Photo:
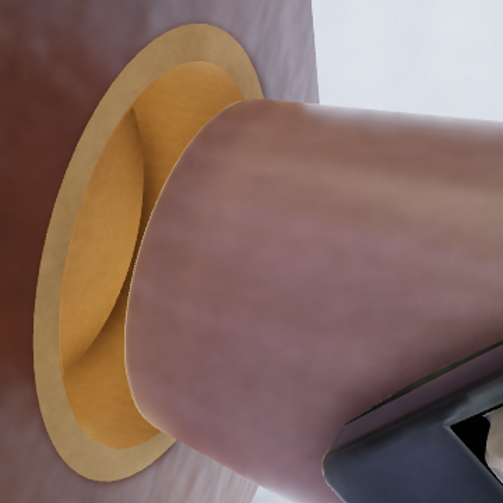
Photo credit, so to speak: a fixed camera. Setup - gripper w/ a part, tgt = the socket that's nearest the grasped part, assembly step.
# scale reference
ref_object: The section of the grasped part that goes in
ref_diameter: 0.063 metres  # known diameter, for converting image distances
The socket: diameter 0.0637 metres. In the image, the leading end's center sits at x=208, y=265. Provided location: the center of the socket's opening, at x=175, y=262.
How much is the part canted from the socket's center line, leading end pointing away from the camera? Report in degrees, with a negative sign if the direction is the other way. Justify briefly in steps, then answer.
Leading end at x=208, y=265
30 mm back along its center line: x=376, y=319
If it were straight, that would be at x=378, y=311
The difference has a component of 1.1 px further from the camera
At about 1.37 px/mm, that's 1.1 / 1.37 = 0.8 mm
Its rear end leans asin(0.8 / 30) = 2° that way, so its leading end points nearer to the camera
So: -2

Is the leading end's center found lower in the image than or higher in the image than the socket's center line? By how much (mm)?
0.9 mm higher

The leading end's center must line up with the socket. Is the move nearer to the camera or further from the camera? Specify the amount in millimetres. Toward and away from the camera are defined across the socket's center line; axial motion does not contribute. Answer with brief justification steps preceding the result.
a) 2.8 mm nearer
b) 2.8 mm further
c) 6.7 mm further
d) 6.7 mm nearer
Leading end at x=208, y=265, socket at x=175, y=262
Gap along the axis ≈ 2.8 mm
Pushed straight in, it lands at x=193, y=262
Its miss has a component of 17.1 px further from the camera
Scale that way ≈ 2.57 px/mm
Offset = 17.1 / 2.57 = 6.7 mm
So: d

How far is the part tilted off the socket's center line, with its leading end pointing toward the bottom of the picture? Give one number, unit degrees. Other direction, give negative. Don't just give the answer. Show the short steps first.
Leading end at x=208, y=265
30 mm back along its center line: x=376, y=319
If it were straight, that would be at x=378, y=311
The difference has a component of 7.8 px toward the bottom of the picture
At about 6.4 px/mm, that's 7.8 / 6.4 = 1.2 mm
Its rear end leans asin(1.2 / 30) = 2° that way, so its leading end points toward the top of the picture
So: -2
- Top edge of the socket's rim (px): x=226, y=70
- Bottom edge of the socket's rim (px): x=126, y=449
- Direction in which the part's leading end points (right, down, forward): [-0.89, -0.30, 0.34]
